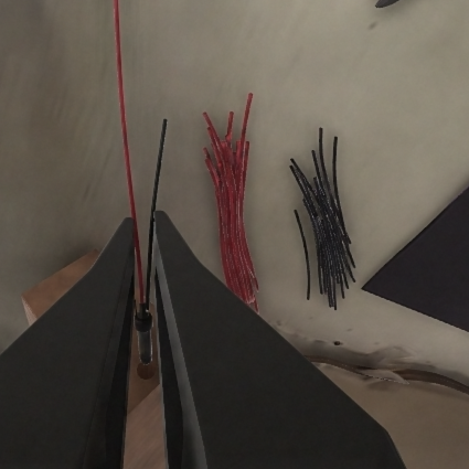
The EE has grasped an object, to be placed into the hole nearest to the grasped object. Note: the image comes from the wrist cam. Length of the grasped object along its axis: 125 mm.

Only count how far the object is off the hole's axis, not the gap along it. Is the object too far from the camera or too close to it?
Too close to the camera, by 9.0 mm.

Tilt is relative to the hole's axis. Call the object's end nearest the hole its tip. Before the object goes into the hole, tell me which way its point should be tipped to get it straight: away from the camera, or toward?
Away
